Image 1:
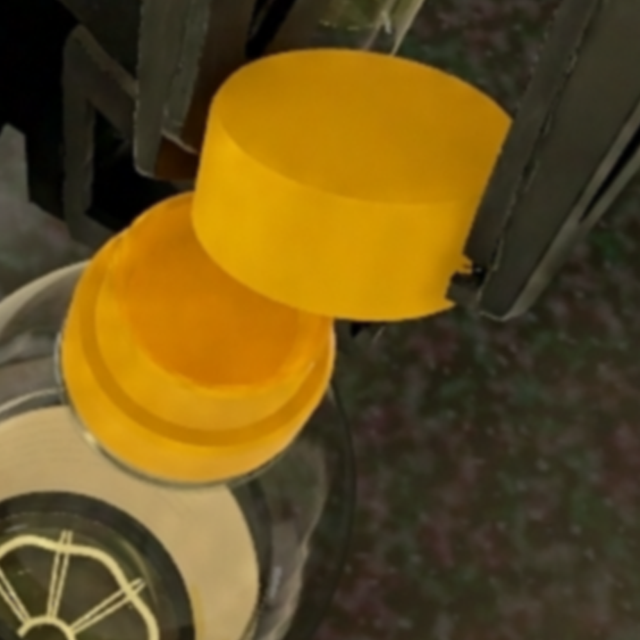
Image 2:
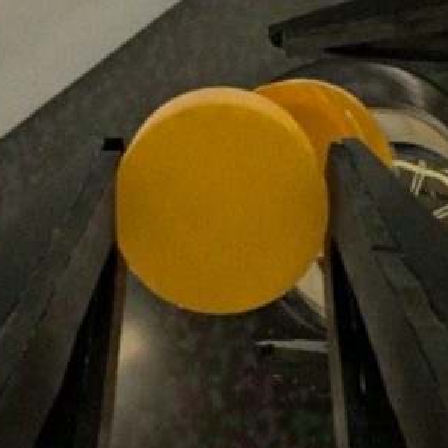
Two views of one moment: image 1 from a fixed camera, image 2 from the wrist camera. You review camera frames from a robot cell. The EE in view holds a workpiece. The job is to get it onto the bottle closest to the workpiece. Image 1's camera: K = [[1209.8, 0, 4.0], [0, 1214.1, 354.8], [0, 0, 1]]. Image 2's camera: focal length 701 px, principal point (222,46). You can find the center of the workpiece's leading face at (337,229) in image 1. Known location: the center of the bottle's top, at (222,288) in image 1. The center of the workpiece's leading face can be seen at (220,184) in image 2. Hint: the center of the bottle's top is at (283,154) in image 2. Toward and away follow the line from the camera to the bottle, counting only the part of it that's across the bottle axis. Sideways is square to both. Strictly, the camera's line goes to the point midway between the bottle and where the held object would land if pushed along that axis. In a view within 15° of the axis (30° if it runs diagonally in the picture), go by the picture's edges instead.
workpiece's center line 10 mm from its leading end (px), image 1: (360,142)
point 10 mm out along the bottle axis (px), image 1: (242,247)
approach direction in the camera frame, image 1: [-0.03, 0.37, 0.93]
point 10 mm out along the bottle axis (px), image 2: (268,144)
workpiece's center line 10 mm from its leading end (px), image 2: (219,204)
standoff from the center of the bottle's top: 12.3 mm
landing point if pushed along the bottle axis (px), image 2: (243,193)
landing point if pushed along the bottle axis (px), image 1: (304,282)
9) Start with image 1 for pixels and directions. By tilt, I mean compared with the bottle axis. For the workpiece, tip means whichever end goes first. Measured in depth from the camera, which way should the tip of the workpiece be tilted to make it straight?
Away from the camera
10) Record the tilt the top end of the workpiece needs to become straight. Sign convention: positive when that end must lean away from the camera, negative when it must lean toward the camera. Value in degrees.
-24°
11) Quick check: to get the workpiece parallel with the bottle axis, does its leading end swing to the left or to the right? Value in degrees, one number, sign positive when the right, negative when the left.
-13
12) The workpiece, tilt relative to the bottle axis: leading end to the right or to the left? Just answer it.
right
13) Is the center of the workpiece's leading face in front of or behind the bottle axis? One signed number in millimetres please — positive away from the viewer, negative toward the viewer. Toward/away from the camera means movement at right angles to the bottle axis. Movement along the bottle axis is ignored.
5.3
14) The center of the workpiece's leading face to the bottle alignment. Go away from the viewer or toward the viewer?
toward
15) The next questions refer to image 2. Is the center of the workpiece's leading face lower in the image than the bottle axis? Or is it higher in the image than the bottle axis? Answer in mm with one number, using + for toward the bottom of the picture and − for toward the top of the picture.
8.5
